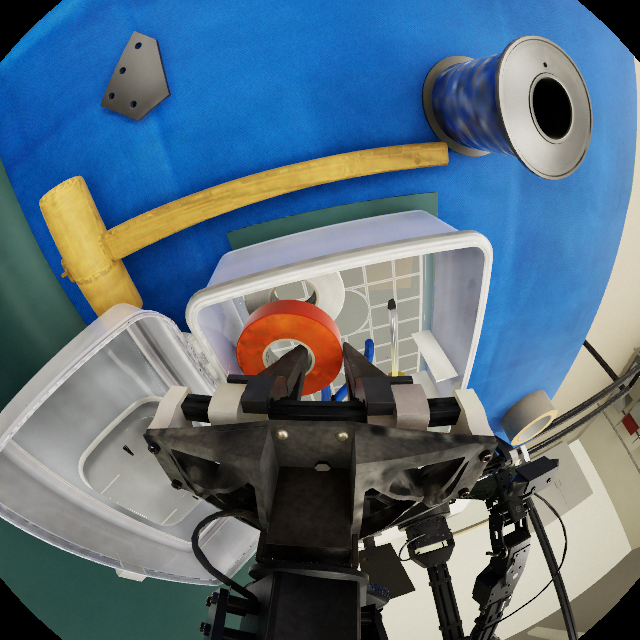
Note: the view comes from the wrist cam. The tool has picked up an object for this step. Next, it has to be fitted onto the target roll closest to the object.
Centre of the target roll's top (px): (294, 299)
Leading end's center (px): (290, 343)
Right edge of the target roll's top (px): (345, 296)
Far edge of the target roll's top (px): (296, 338)
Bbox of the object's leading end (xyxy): [241, 299, 341, 380]
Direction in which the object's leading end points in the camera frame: [0.00, -0.52, 0.85]
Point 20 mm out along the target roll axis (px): (295, 315)
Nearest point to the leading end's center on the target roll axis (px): (295, 313)
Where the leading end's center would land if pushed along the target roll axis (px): (290, 328)
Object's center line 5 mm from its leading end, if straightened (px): (291, 348)
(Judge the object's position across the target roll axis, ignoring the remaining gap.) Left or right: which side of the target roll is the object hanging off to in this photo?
left
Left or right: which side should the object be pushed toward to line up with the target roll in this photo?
right
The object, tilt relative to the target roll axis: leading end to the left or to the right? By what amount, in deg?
Right, 6 degrees
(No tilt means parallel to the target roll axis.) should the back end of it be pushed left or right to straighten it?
right
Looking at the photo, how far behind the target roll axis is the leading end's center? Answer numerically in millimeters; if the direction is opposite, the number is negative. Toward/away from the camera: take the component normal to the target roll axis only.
+26.8
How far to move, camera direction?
26.8 mm toward the camera.
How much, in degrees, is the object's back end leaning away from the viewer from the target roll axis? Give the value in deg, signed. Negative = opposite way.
-5
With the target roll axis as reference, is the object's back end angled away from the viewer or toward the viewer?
Toward
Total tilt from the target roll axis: 8 degrees
